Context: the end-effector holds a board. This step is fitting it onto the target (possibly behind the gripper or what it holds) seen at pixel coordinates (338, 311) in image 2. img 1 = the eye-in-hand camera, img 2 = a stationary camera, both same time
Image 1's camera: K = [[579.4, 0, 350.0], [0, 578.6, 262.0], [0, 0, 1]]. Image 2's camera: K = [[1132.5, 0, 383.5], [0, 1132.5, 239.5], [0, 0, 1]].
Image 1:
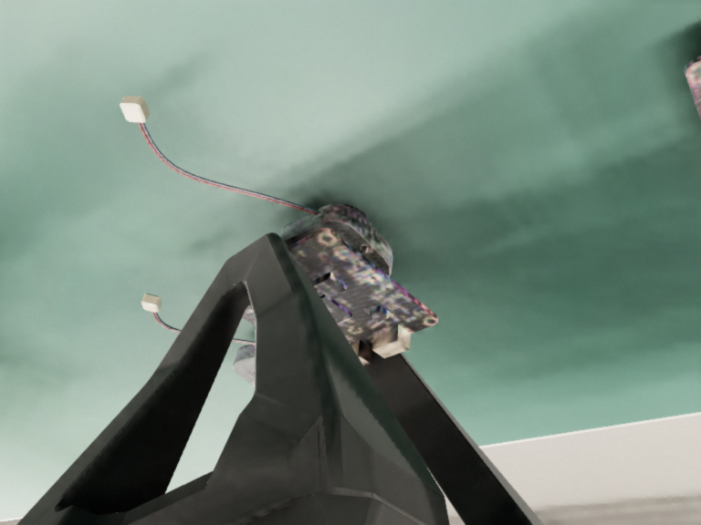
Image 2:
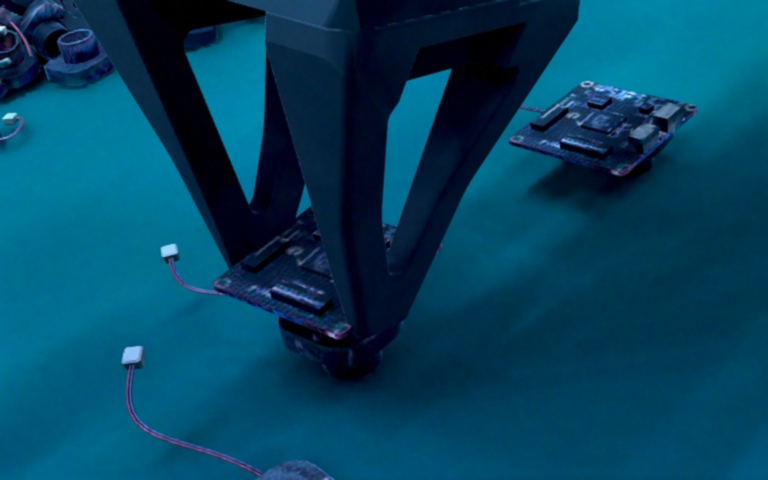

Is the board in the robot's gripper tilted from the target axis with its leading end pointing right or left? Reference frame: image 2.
Left
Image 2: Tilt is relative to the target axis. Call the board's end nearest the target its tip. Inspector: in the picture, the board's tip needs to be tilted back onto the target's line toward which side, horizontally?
Right
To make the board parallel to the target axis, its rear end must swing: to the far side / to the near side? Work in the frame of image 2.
Far side
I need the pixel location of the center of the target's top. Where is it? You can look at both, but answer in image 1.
[333, 262]
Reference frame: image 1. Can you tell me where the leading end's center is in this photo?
[324, 302]
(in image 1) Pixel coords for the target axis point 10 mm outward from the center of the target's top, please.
[326, 294]
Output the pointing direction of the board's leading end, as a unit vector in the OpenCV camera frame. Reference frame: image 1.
[0.10, -0.76, 0.64]
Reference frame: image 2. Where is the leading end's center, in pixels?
[328, 269]
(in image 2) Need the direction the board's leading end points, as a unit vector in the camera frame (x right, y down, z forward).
[0.12, 0.82, 0.56]
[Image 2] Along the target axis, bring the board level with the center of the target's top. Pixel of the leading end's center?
[338, 312]
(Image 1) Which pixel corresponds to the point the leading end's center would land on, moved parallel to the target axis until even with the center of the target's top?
[332, 263]
